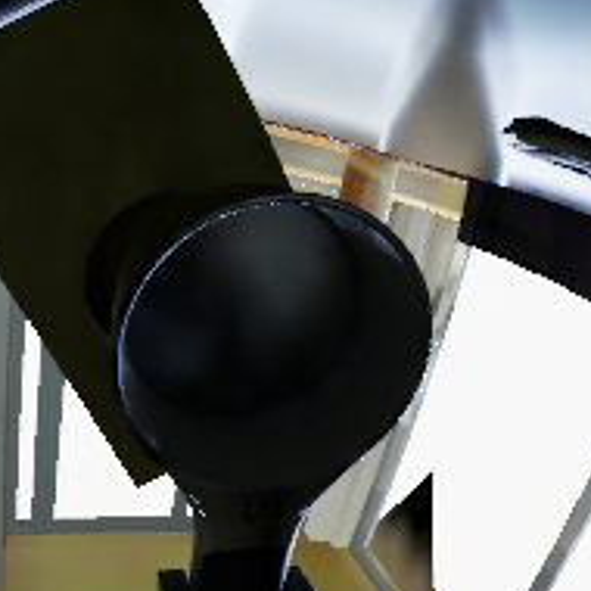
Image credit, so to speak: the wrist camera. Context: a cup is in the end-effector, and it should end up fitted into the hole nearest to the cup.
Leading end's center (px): [242, 305]
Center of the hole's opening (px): [183, 284]
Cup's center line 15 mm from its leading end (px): [262, 333]
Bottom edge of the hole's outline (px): [180, 374]
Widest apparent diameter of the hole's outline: 196 px
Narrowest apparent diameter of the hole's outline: 183 px
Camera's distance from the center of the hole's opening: 21.2 cm
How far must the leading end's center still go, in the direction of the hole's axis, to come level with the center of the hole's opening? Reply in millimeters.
Unclear from this far: about 64 to 86 mm. A closer look would help.
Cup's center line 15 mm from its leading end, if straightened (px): [262, 326]
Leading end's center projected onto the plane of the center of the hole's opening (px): [182, 248]
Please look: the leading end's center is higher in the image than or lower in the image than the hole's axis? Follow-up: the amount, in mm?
12.1 mm higher
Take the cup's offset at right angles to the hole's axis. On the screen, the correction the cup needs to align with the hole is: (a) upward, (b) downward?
(b) downward
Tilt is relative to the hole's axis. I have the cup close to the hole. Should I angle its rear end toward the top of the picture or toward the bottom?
Top
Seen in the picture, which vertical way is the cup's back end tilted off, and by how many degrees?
Down, 5°
